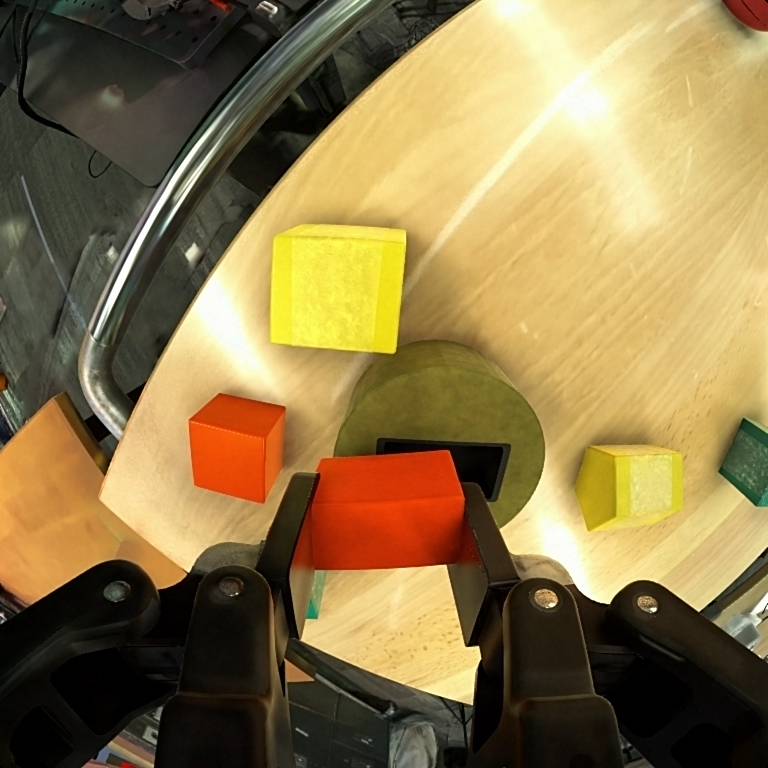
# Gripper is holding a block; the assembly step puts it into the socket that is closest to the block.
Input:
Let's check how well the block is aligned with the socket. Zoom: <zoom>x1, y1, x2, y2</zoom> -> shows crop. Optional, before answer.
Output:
<zoom>210, 270, 590, 650</zoom>
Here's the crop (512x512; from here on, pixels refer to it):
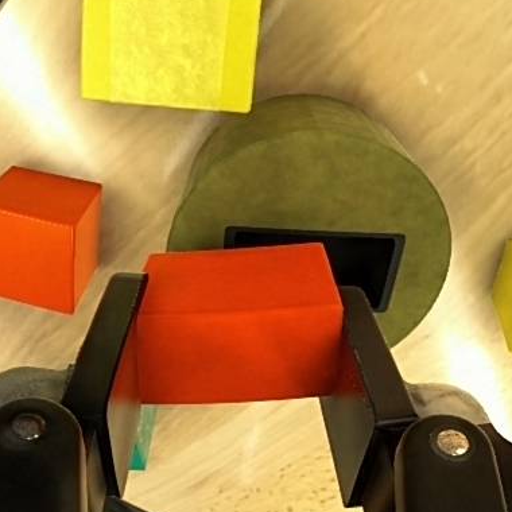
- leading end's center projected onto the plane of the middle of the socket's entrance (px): (239, 257)
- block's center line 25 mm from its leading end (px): (236, 357)
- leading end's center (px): (238, 284)
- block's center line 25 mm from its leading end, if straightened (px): (233, 363)
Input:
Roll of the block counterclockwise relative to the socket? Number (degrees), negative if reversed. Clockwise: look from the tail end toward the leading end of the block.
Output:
8
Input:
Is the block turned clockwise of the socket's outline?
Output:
No.
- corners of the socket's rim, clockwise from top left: (234, 231), (396, 238), (380, 308), (230, 303)
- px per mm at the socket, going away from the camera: 3.4
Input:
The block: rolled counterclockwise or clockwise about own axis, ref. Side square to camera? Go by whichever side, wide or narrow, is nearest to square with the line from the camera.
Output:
counterclockwise
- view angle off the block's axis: 31 deg
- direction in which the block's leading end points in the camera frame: [0.02, -0.28, 0.96]
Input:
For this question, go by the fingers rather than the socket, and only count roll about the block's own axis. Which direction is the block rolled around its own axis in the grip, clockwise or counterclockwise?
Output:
counterclockwise
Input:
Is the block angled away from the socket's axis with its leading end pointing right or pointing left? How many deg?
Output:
left, 1 deg
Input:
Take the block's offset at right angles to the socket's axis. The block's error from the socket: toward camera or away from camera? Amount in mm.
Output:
Toward camera, 6.1 mm.
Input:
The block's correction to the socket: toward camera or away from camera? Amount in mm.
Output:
Away from camera, 6.1 mm.
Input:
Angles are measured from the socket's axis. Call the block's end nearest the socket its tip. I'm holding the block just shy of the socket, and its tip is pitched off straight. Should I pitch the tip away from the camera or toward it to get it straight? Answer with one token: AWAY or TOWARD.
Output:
TOWARD
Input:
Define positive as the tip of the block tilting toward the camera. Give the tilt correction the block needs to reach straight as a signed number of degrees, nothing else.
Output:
3
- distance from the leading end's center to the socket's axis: 18.1 mm
